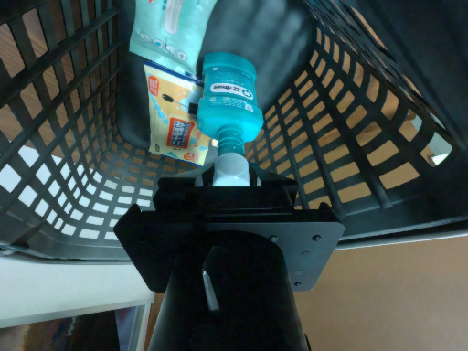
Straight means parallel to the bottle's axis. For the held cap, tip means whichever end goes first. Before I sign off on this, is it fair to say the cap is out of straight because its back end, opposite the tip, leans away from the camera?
No
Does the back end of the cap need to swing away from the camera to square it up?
Yes
